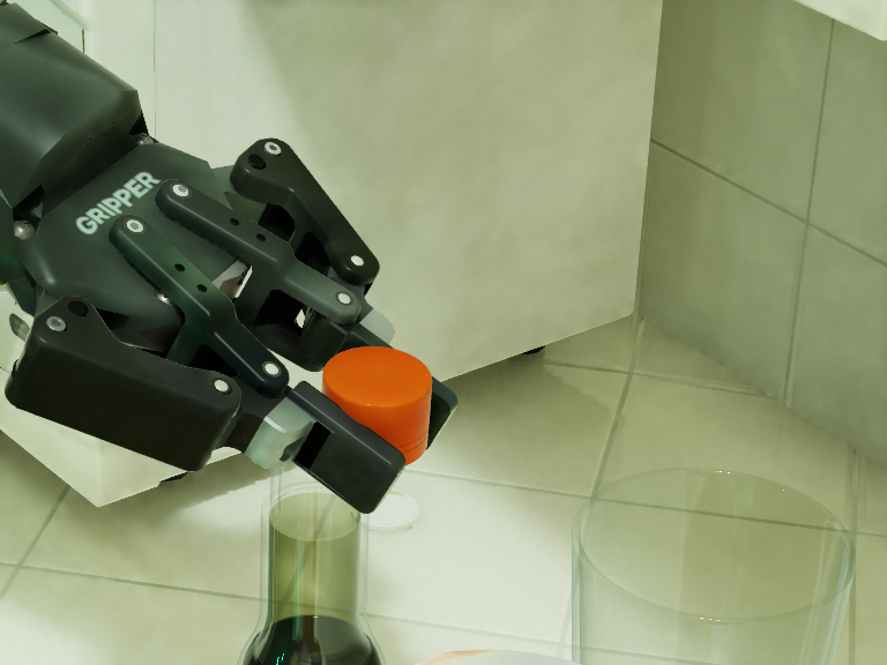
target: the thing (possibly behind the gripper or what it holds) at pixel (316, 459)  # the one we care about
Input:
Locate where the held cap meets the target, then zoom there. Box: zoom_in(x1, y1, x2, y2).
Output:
zoom_in(240, 320, 530, 610)
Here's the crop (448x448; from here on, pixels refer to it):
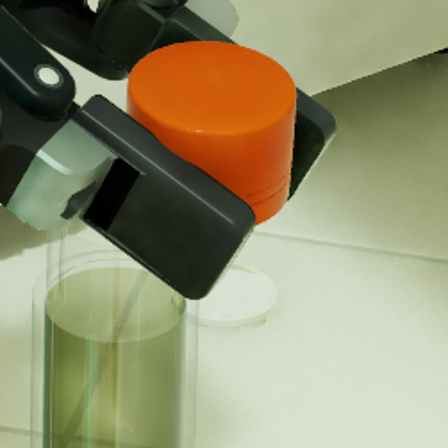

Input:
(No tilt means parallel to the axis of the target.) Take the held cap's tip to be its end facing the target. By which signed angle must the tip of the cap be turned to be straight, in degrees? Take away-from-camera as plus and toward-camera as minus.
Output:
-4°

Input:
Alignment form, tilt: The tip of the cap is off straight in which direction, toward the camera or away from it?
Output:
The tip is off straight by 4° away from the camera.

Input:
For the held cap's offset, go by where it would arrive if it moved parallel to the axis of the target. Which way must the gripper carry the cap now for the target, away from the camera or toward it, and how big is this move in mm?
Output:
Toward the camera, 1.8 mm.

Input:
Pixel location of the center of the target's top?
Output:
(117, 215)

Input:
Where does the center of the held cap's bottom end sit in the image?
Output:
(204, 185)

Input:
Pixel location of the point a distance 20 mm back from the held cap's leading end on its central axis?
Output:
(211, 96)

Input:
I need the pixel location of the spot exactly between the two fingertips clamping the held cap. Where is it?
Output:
(271, 212)

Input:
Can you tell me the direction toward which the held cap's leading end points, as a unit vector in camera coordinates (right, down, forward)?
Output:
[-0.08, 0.84, 0.53]

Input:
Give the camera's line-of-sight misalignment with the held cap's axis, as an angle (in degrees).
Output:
55 deg

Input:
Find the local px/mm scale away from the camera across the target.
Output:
2.8

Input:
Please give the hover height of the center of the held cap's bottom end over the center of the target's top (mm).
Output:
6.0 mm

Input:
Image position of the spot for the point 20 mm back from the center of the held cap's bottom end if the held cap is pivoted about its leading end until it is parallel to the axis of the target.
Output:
(207, 91)

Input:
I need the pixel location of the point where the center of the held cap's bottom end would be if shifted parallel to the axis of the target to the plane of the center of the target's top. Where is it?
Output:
(203, 212)

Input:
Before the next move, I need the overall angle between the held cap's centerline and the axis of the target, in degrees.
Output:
5 deg
